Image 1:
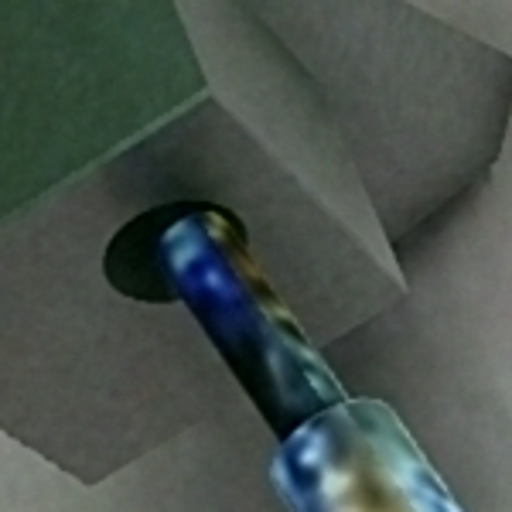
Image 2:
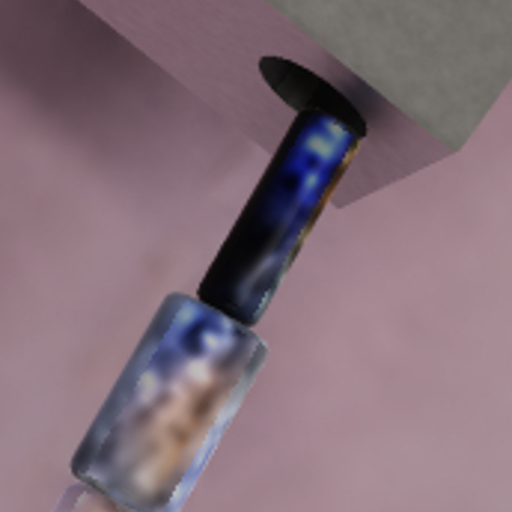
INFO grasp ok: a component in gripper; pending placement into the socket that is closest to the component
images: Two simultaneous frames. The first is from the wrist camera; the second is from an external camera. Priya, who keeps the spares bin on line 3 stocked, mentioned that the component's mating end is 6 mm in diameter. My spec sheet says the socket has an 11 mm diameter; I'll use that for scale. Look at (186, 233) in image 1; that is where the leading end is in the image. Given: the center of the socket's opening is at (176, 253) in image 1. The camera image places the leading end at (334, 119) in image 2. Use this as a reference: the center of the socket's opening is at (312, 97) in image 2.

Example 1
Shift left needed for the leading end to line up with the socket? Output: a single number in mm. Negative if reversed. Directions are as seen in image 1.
+1.2

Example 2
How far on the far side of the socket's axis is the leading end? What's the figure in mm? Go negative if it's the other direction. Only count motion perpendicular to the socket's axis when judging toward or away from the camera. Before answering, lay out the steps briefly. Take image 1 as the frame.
Image 1: leading end at (186, 233), socket at (176, 253)
Image 2: leading end at (334, 119), socket at (312, 97)
Let g be the gap along the axis, d the offset away from image 1's camera, and s the offset to the right in image 1
s ≈ 1.2 mm
In image 1 it looks -1.1 mm out along the axis: 0.78 g + 0.63 d = -1.1
In image 2 it looks 0.4 mm out along the axis: 0.95 g + 0.28 d + 0.15 s = 0.4
Solving: g = 1.2 mm, d = -3.2 mm
=> -3.2

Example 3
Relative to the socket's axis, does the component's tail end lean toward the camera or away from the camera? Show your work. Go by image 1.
If it were straight, the component would be seen about 51° from end-on
It's seen about 61° from end-on
Its tail end leans 61 - 51 = 10° away from the camera, so its leading end points toward the camera
=> Away

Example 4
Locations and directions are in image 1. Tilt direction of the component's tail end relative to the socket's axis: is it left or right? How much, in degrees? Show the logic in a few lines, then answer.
Leading end at (186, 233)
20 mm back along its center line: (331, 445)
If it were straight, that would be at (271, 449)
The difference has a component of 57.9 px right
At about 14.05 px/mm, that's 57.9 / 14.05 = 4.1 mm
Its tail end leans asin(4.1 / 20) = 12° that way, so its leading end points left
=> 12 degrees right
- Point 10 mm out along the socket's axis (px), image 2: (247, 188)
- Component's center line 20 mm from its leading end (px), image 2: (217, 324)
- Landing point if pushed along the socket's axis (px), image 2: (342, 108)
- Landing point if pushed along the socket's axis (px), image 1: (181, 221)

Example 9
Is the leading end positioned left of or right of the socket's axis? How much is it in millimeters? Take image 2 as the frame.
2.6 mm right

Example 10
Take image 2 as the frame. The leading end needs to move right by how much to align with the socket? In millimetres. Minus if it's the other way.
-2.6
